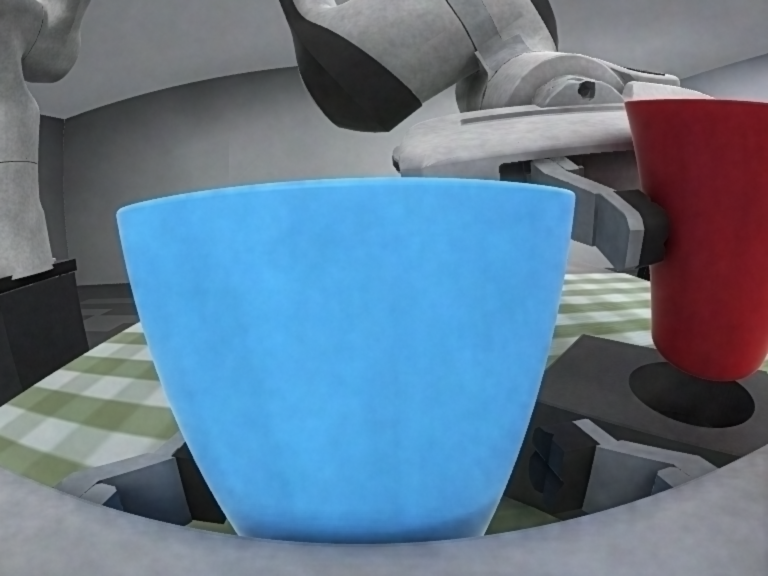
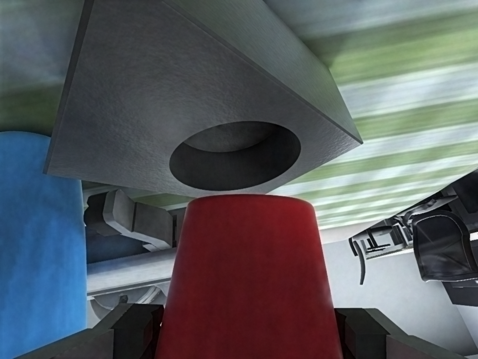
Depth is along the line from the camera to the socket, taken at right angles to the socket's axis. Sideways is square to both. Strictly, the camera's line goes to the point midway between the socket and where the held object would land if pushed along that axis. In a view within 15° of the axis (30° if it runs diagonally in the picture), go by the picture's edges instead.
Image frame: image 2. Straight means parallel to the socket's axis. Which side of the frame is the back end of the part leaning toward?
Left

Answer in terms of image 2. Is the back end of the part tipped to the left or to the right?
left

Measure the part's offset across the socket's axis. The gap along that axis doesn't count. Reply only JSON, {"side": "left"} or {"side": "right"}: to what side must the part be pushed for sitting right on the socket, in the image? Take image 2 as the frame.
{"side": "left"}

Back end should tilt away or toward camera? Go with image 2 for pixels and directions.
toward
